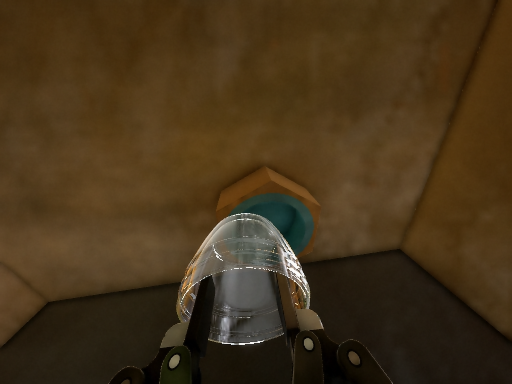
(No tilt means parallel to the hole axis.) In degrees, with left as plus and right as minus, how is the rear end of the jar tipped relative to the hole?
+2°

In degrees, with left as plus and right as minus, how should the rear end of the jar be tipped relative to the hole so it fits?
-2°

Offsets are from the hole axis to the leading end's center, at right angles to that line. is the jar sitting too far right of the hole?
no

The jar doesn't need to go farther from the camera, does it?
Yes, it does.

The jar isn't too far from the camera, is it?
No, it isn't.

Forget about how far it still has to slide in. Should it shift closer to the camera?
No
